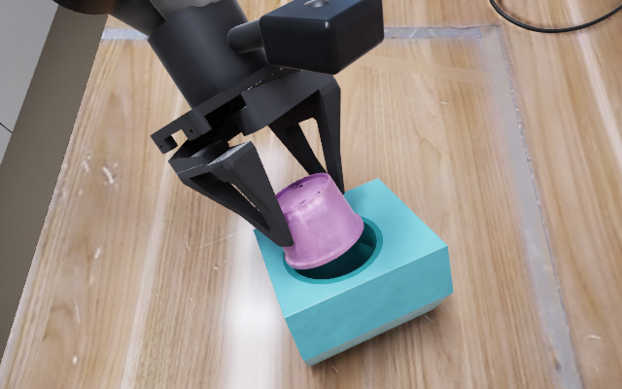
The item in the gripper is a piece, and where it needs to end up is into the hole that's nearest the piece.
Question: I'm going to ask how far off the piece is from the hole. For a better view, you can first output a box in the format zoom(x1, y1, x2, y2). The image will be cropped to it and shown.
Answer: zoom(250, 170, 410, 330)
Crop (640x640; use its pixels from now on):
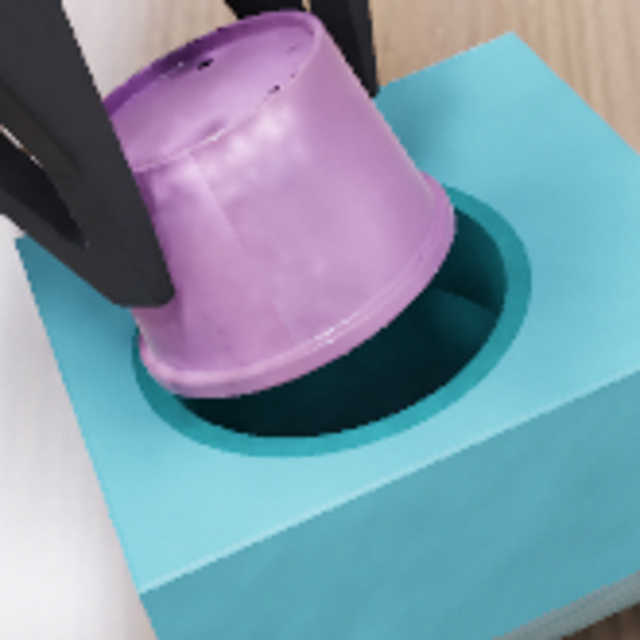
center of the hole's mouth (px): [327, 304]
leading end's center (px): [298, 283]
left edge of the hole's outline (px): [155, 360]
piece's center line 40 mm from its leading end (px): [191, 95]
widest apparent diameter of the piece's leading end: 345 px
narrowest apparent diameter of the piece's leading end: 154 px
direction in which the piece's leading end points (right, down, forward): [0.46, 0.82, 0.34]
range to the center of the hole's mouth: 31.1 cm
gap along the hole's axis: 11 mm
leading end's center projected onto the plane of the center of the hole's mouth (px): [313, 328]
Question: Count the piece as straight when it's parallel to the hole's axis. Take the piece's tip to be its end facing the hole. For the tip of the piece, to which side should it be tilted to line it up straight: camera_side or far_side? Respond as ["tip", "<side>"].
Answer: ["tip", "far_side"]
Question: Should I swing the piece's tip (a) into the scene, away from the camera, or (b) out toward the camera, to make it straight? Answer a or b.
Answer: a
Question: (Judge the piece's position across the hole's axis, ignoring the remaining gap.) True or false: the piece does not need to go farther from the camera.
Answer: False
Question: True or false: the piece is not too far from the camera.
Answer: True
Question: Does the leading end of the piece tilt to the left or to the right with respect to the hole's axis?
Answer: right
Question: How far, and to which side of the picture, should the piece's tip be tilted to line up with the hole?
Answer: 11° to the left
